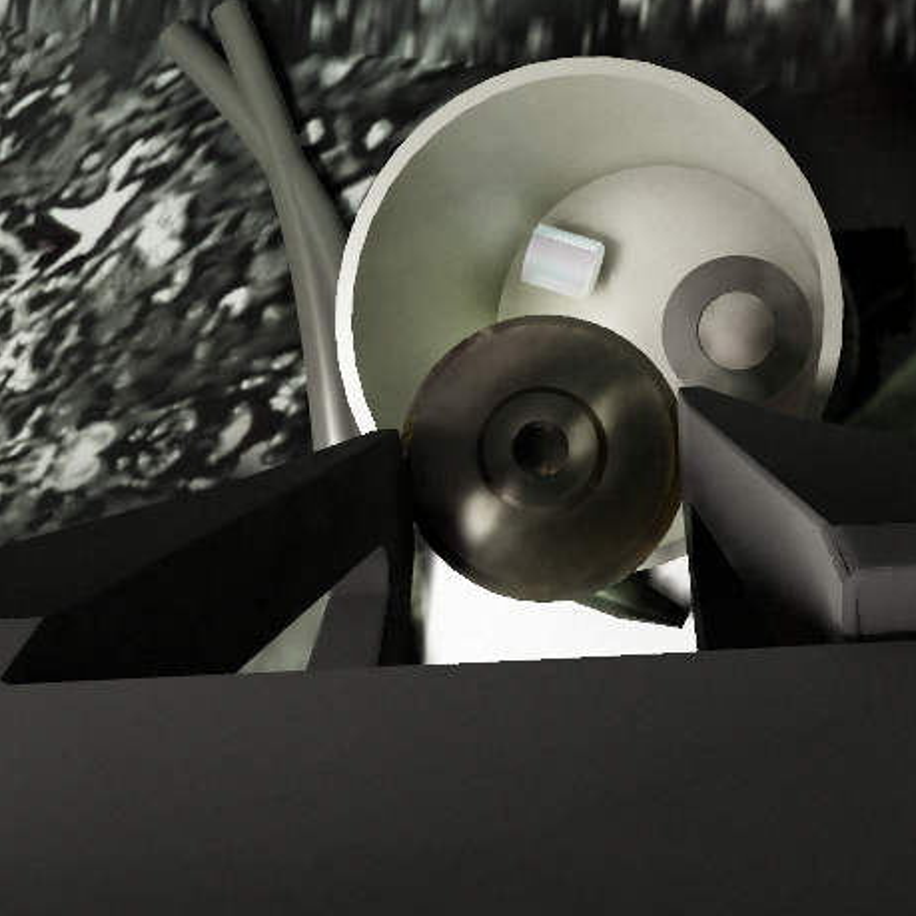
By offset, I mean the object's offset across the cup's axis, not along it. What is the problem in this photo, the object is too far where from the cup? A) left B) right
A

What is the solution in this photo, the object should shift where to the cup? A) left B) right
B

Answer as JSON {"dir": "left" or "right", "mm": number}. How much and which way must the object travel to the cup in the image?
{"dir": "right", "mm": 2}

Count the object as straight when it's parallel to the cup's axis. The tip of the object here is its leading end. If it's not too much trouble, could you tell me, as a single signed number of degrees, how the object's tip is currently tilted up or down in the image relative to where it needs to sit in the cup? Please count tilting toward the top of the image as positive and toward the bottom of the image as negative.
-13.8°

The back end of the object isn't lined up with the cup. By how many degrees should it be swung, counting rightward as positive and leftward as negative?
-9.9°

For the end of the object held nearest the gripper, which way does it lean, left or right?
right

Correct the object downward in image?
No

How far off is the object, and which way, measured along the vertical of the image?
16 mm toward the bottom
